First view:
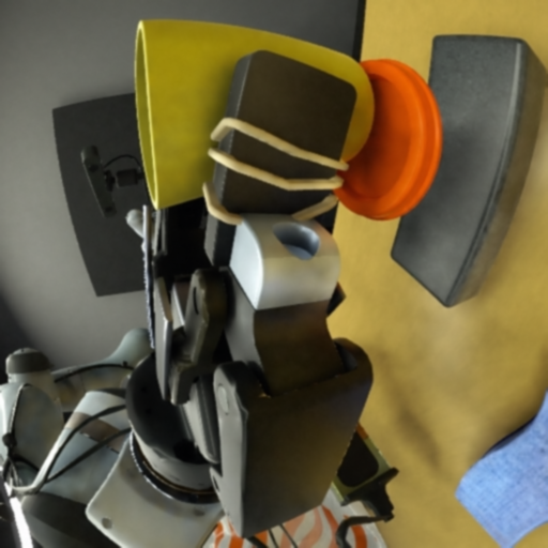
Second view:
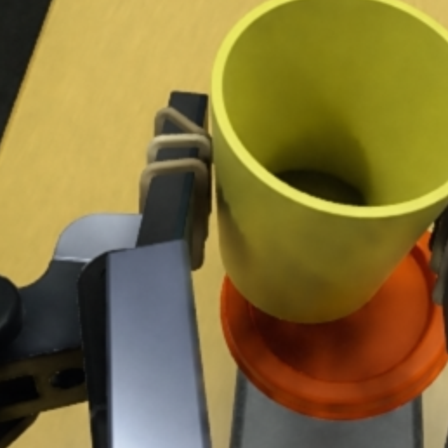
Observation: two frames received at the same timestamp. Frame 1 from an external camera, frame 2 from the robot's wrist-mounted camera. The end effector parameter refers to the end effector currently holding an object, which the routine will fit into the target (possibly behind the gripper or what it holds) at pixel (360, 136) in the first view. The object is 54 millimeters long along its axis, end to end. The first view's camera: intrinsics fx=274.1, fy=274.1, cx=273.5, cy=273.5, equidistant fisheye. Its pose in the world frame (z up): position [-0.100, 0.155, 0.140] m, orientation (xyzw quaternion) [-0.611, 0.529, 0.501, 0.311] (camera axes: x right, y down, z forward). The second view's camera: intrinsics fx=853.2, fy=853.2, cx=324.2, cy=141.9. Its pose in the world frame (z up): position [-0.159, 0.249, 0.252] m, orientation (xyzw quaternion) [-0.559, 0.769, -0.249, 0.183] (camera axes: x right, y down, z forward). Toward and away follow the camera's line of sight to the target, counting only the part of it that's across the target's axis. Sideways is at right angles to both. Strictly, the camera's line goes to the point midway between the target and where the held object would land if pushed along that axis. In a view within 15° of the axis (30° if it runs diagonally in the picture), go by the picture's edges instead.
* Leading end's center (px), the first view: [330, 108]
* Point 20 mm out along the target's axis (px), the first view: [300, 131]
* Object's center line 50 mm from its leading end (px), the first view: [157, 113]
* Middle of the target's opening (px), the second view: [341, 289]
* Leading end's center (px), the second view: [304, 243]
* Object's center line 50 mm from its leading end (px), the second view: [349, 105]
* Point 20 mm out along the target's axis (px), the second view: [342, 243]
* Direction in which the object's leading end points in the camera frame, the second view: [-0.16, 0.55, 0.82]
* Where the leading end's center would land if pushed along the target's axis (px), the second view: [305, 258]
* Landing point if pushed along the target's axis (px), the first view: [348, 111]
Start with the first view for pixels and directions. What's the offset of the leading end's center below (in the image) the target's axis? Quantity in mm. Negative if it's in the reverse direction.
-7.5
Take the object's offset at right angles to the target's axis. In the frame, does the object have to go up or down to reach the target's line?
It has to go down in the frame.
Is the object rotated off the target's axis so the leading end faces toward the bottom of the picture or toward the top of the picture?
Up
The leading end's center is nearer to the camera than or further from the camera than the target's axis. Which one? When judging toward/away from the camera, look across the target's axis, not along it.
Further
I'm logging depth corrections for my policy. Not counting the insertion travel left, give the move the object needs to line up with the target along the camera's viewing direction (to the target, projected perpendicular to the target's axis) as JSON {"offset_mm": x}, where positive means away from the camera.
{"offset_mm": -7.7}
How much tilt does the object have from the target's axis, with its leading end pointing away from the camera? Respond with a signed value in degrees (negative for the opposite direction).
10
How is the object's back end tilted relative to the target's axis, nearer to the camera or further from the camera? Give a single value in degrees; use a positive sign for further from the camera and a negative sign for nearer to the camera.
-10
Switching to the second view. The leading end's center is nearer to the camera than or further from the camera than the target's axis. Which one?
Further
